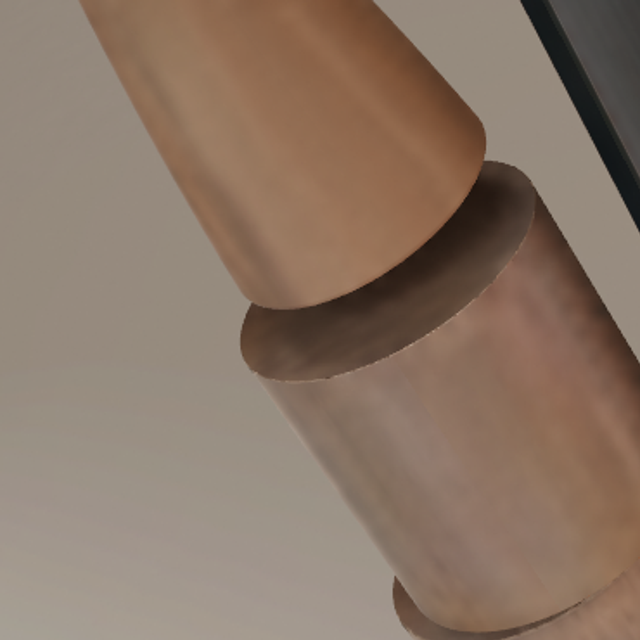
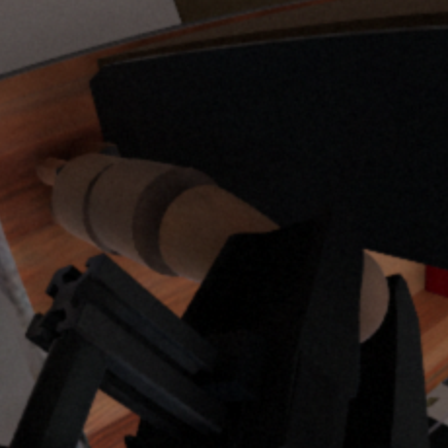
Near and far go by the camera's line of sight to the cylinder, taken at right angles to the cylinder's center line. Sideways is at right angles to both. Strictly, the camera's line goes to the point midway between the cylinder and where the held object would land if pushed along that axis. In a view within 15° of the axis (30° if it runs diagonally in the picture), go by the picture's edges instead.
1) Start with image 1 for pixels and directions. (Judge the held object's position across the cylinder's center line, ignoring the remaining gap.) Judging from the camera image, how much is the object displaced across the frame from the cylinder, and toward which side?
1.1 mm toward the right
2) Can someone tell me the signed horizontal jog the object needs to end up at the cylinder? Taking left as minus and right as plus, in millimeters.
-1.1 mm
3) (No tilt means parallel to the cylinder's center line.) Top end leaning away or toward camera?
toward
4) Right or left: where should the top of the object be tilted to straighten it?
right
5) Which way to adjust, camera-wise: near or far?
Far.
